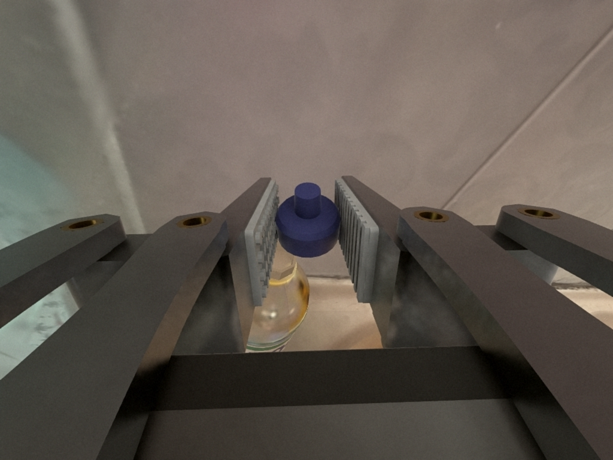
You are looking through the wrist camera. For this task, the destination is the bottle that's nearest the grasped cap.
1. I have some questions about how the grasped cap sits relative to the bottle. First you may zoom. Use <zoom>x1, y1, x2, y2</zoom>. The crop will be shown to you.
<zoom>220, 150, 390, 320</zoom>
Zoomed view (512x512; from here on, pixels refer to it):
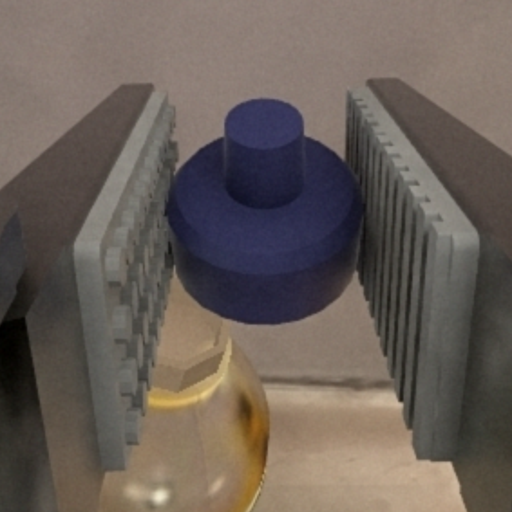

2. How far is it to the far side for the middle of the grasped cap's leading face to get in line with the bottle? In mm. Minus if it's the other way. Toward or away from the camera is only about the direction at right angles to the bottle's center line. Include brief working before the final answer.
Bottom at (265, 249), bottle at (174, 316)
Gap along the axis ≈ 22.8 mm
Pushed straight on, it lands at (227, 342)
Its miss has a component of 7.4 px to the near side
Scale that way ≈ 5.12 px/mm
Offset = 7.4 / 5.12 = 1.4 mm
=> 1.4

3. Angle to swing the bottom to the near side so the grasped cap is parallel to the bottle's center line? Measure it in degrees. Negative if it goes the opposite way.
4

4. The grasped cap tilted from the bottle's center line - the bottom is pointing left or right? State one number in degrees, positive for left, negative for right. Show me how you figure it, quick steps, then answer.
Bottom at (265, 249)
20 mm back along its center line: (264, 136)
If it were straight, that would be at (310, 139)
The difference has a component of 44.5 px left
At about 8.66 px/mm, that's 44.5 / 8.66 = 5.1 mm
Its back end leans asin(5.1 / 20) = 15° that way, so its bottom points right
=> -15

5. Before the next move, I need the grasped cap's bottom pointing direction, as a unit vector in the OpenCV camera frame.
[0.01, 0.66, 0.75]
